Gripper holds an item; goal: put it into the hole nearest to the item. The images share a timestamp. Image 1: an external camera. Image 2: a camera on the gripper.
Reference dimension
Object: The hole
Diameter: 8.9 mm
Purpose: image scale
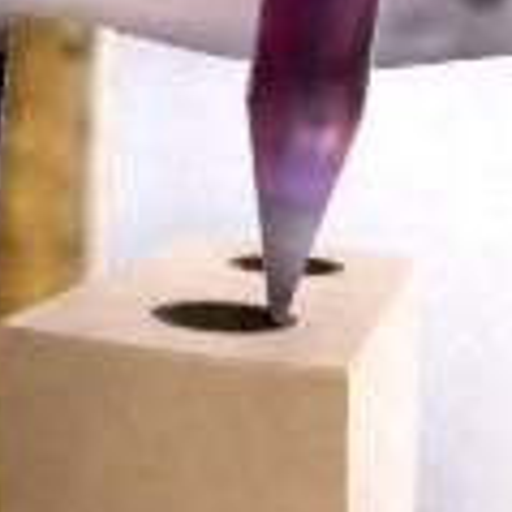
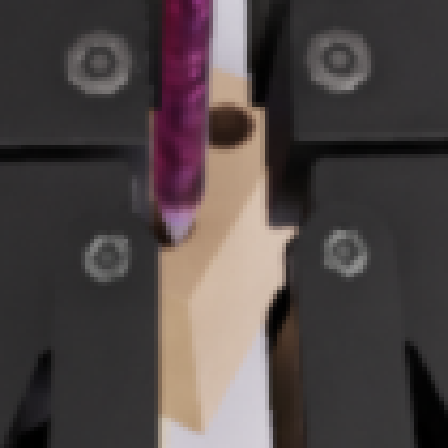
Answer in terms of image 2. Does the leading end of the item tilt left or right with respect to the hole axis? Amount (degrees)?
left, 4.7 degrees
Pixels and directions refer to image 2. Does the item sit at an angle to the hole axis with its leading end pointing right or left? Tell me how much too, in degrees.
left, 4.7 degrees
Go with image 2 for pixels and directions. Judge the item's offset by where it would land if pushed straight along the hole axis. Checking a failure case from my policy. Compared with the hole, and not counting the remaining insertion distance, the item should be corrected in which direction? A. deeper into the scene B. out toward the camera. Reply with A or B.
A
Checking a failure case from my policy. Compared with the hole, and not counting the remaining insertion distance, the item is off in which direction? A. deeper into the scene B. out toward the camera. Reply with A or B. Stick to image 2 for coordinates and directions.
B
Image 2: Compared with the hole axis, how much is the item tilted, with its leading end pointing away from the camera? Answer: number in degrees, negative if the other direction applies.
3.1
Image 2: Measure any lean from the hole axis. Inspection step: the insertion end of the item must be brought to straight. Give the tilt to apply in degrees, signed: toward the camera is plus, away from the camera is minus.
3.1°
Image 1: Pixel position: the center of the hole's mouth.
(224, 316)
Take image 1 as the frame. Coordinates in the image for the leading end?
(277, 319)
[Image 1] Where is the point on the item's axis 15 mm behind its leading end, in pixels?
(305, 106)
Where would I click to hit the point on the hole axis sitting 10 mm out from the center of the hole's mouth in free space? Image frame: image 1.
(227, 180)
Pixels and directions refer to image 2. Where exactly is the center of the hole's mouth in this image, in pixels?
(163, 223)
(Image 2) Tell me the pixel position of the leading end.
(177, 245)
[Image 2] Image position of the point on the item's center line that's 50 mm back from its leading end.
(183, 31)
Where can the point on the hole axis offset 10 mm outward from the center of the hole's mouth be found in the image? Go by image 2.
(158, 183)
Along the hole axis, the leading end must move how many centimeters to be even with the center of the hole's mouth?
0.10 cm
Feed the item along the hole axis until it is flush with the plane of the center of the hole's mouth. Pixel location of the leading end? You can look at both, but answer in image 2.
(177, 249)
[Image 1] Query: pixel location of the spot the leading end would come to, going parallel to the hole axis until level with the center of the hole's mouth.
(277, 333)
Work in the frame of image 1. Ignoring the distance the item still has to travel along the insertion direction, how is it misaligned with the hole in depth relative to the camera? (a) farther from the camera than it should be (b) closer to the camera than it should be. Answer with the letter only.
b
